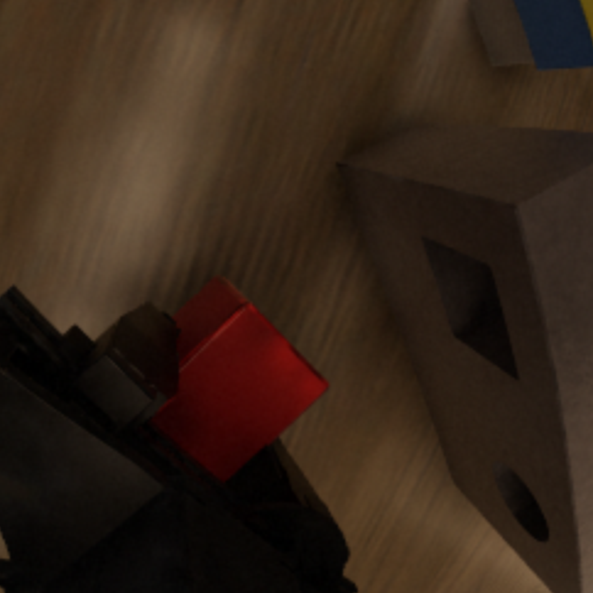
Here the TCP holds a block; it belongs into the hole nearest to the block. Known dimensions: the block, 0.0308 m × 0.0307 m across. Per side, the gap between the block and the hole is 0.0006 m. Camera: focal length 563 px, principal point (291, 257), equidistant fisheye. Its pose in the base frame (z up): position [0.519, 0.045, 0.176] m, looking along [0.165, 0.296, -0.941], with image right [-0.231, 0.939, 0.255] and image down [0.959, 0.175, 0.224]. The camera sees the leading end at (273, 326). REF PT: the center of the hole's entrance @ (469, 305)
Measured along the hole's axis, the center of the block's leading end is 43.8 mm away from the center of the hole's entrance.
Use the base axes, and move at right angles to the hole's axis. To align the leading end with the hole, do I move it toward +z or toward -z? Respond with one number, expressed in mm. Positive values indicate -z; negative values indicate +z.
-17
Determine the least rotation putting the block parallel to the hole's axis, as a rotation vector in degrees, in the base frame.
[4, 3, -16]
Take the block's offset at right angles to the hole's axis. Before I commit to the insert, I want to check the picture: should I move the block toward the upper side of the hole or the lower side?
Move it toward the lower side in the picture.
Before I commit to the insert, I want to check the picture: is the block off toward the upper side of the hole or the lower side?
It's off toward the upper side in the picture.
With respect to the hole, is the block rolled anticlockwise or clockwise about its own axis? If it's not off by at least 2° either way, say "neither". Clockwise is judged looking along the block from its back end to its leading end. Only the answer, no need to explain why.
neither
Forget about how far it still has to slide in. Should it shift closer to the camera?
Yes
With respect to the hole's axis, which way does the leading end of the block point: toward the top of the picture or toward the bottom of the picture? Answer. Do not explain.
up
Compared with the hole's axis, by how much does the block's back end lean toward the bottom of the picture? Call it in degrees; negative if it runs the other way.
17
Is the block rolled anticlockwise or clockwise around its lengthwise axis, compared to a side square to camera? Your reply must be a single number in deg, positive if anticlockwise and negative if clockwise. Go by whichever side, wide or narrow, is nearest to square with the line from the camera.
-24
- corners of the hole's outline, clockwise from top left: (419, 234), (490, 264), (520, 382), (452, 335)
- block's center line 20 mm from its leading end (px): (215, 381)
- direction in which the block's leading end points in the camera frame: [0.72, -0.68, 0.13]
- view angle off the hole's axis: 68°
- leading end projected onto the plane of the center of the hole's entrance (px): (422, 248)
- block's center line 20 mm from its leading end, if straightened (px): (201, 362)
